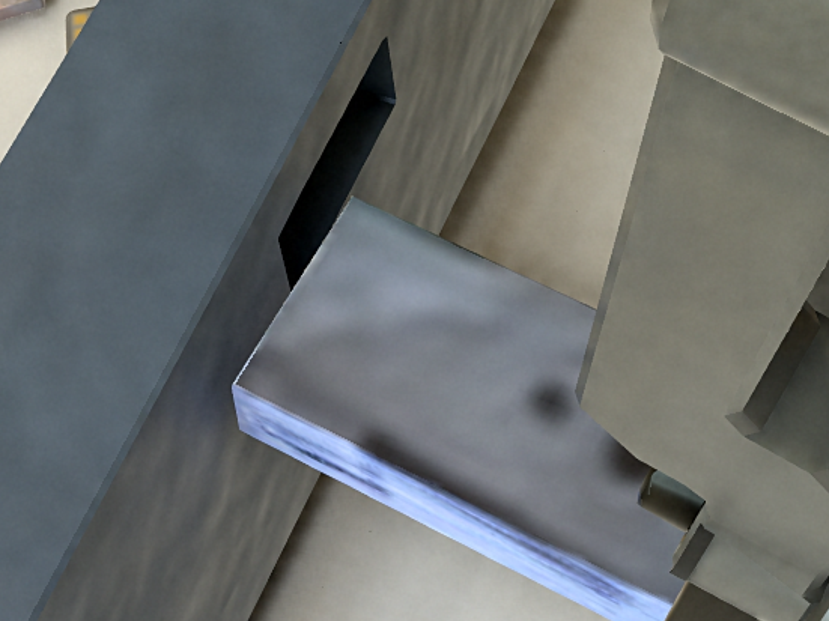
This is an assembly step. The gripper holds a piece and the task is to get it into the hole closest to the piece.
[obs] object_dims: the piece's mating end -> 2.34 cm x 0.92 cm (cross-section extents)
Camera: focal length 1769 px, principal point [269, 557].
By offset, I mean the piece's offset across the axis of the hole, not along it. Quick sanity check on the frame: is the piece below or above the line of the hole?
Below

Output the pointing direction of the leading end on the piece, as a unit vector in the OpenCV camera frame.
[-0.86, -0.43, 0.28]

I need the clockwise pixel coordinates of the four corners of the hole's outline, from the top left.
[387, 29], [396, 102], [292, 301], [277, 236]

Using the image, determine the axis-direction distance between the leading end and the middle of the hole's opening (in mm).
2

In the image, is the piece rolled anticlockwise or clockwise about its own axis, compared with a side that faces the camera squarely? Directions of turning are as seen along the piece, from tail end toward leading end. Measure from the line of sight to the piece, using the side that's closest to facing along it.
clockwise

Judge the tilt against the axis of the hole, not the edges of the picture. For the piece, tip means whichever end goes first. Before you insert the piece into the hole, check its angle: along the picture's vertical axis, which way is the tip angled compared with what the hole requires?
Up

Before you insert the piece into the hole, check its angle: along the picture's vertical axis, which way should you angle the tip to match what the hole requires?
Down

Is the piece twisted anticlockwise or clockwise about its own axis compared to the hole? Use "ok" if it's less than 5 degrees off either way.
ok

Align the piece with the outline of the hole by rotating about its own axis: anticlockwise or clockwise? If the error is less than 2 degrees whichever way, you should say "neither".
neither

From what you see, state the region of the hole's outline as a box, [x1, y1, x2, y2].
[277, 29, 396, 301]

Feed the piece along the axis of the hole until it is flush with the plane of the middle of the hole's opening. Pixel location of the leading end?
[272, 303]

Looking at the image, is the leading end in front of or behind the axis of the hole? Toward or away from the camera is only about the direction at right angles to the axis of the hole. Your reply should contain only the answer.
in front

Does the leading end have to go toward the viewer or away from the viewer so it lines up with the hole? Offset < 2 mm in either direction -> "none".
away

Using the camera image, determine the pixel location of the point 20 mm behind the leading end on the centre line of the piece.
[484, 398]

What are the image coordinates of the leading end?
[293, 310]

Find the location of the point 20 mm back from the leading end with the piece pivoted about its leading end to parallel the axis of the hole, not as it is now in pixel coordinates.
[493, 375]

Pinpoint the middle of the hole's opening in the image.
[340, 165]
